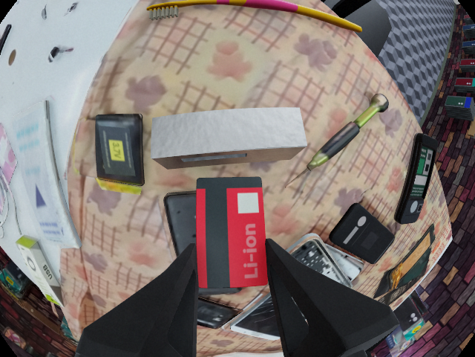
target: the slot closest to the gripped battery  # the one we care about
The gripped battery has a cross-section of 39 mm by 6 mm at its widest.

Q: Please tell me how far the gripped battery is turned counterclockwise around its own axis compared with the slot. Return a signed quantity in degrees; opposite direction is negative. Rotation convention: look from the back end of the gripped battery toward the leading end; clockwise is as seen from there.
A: -1

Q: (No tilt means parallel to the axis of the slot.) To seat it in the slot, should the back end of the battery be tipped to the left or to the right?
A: right

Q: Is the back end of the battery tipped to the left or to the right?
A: left

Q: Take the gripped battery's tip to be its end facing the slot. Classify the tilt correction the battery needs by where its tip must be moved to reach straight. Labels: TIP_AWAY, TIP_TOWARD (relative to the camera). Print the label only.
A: TIP_TOWARD

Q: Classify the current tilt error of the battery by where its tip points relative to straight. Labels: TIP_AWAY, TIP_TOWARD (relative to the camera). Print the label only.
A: TIP_AWAY

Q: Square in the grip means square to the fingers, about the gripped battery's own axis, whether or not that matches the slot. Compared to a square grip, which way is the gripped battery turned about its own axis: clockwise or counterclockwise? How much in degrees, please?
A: 1° clockwise

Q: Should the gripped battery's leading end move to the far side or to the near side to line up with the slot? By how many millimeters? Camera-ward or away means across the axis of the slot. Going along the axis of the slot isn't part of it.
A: Unclear from this view: somewhere between 6.0 mm to the near side and 4.0 mm to the far side. A closer look or another angle would help.
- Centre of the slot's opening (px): (214,157)
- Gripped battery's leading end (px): (228,178)
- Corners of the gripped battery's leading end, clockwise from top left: (196,177), (261,176), (259,179), (197,180)
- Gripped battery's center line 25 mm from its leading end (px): (230,219)
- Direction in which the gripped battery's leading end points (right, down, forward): [-0.04, -0.95, 0.32]
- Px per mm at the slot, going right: 1.6
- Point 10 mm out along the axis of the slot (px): (215,173)
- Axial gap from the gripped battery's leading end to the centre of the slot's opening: 13.8 mm
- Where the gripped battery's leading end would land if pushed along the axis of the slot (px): (227,156)
